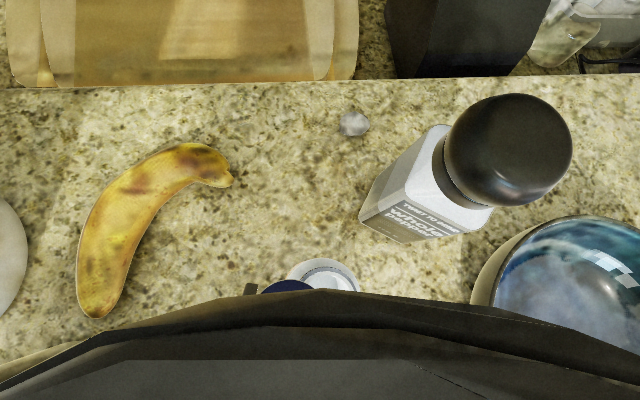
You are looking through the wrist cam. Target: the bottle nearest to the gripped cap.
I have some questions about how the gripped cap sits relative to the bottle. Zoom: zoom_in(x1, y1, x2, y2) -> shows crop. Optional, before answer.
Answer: zoom_in(160, 180, 380, 400)
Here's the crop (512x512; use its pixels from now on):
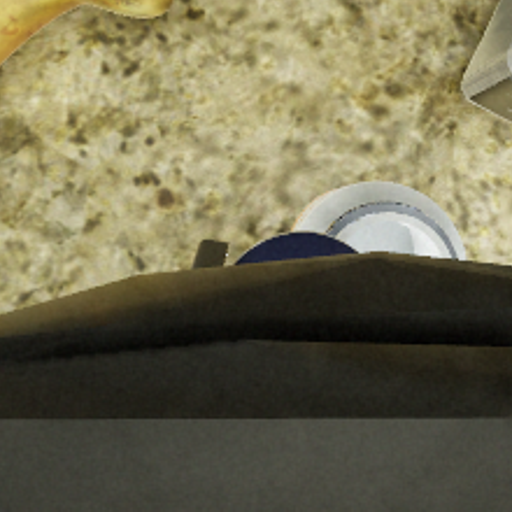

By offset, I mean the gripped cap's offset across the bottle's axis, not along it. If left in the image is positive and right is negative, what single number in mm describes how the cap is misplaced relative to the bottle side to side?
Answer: +22.0 mm

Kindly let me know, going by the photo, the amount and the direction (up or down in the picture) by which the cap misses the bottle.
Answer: Down, 6.3 mm

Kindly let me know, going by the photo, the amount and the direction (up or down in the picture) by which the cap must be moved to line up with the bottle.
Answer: Up, 6.3 mm

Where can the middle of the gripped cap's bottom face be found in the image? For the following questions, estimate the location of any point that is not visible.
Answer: x=299, y=320

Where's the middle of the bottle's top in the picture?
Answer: x=389, y=281

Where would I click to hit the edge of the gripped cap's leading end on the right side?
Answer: x=387, y=318

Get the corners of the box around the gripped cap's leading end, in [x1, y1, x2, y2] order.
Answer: [210, 230, 386, 414]

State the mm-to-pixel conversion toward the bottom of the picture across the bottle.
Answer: 4.3

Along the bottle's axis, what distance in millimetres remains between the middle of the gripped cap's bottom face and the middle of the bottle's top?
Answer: Hard to tell from nearly end-on: probably 0 to 20 mm. A look from the side would settle it.

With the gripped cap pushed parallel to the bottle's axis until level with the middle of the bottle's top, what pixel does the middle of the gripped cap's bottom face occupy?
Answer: x=298, y=310
